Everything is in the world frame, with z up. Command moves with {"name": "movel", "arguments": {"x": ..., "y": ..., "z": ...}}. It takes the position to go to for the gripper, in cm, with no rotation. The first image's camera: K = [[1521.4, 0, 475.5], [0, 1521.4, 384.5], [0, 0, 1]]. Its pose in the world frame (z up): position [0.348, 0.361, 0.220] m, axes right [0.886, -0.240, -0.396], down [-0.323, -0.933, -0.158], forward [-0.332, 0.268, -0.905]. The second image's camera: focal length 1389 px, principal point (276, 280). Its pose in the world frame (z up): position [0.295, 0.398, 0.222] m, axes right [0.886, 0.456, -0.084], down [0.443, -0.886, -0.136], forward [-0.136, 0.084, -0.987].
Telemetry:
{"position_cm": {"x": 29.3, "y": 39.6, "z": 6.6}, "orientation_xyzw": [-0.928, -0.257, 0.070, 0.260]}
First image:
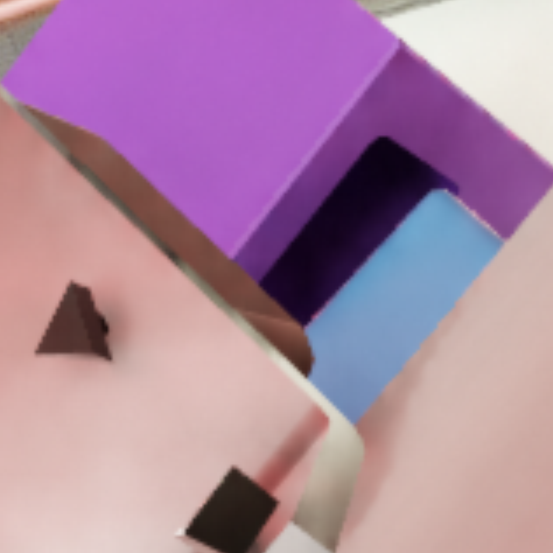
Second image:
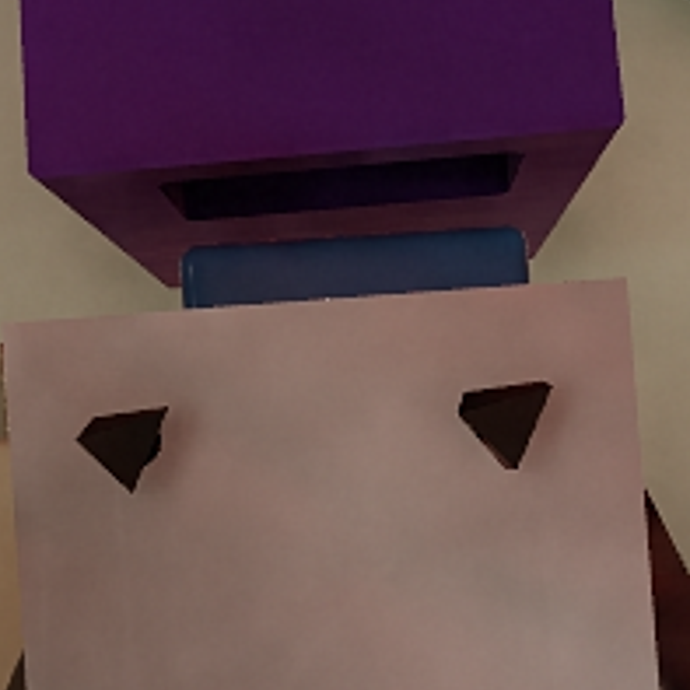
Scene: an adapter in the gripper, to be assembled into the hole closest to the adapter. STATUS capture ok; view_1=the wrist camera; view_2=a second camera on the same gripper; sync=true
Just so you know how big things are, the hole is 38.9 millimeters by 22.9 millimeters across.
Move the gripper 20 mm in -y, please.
{"name": "movel", "arguments": {"x": 29.3, "y": 37.6, "z": 6.6}}
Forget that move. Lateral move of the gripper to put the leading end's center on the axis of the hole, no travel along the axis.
{"name": "movel", "arguments": {"x": 29.3, "y": 39.6, "z": 6.6}}
